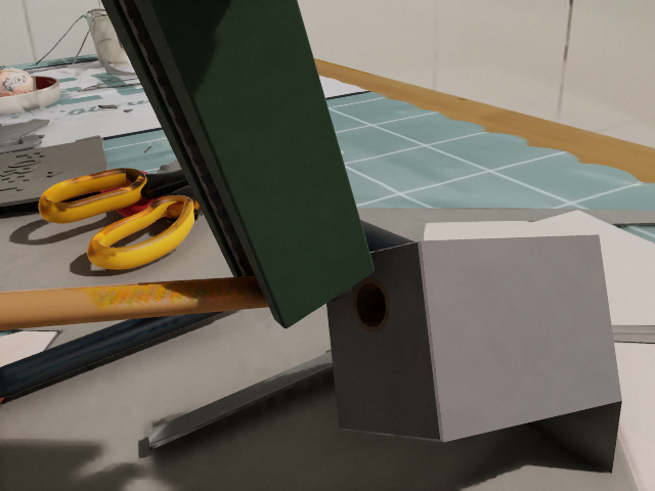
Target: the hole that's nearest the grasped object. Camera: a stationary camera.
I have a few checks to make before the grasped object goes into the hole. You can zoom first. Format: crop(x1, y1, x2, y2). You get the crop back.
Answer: crop(210, 170, 430, 390)
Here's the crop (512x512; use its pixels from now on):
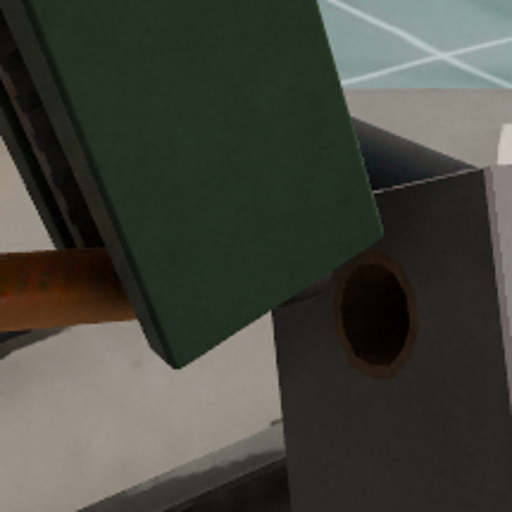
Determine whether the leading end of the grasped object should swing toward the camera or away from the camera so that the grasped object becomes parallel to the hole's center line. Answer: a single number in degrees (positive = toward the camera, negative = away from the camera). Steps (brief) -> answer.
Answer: If it were straight, the grasped object would be seen about 56° from end-on
It's seen about 56° from end-on
Its back end leans 56 - 56 = 0°
Final answer: 0
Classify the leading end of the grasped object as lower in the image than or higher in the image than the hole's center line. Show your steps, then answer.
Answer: Leading end at [314, 269], hole at [374, 315]
Gap along the axis ≈ 6.5 mm
Pushed straight in, it lands at [368, 265]
Its miss has a component of 50.4 px up in the image
Scale that way ≈ 10.05 px/mm
Offset = 50.4 / 10.05 = 5.0 mm
Final answer: higher
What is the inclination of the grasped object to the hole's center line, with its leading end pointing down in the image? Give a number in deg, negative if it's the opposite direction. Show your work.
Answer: Leading end at [314, 269]
20 mm back along its center line: [133, 280]
If it were straight, that would be at [134, 282]
The difference has a component of 1.5 px up in the image
At about 10.93 px/mm, that's 1.5 / 10.93 = 0.1 mm
Its back end leans asin(0.1 / 20) = 0° that way
Final answer: 0
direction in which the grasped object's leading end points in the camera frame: [0.84, -0.02, 0.54]
